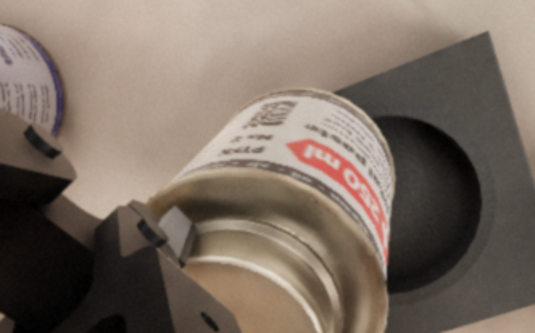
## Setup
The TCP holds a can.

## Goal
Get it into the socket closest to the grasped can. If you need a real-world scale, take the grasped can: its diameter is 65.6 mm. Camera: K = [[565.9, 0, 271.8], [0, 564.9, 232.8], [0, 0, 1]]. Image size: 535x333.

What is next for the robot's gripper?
Tilt the can's back end 6 deg right and 14 deg up in the image, pivoting on its leading end. Move the can 32.9 mm right and 13.9 mm down in the image. Then slide it straight in.
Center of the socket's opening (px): (387, 208)
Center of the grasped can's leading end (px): (301, 178)
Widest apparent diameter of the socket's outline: 186 px
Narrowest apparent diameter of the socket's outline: 177 px
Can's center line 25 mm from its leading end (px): (288, 207)
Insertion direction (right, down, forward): [0.11, -0.23, 0.97]

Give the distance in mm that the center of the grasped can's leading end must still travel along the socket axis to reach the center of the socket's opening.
Hard to tell when looking along the axis: roughly 1 to 24 mm. A look from the side would help.
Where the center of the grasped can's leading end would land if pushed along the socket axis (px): (304, 171)
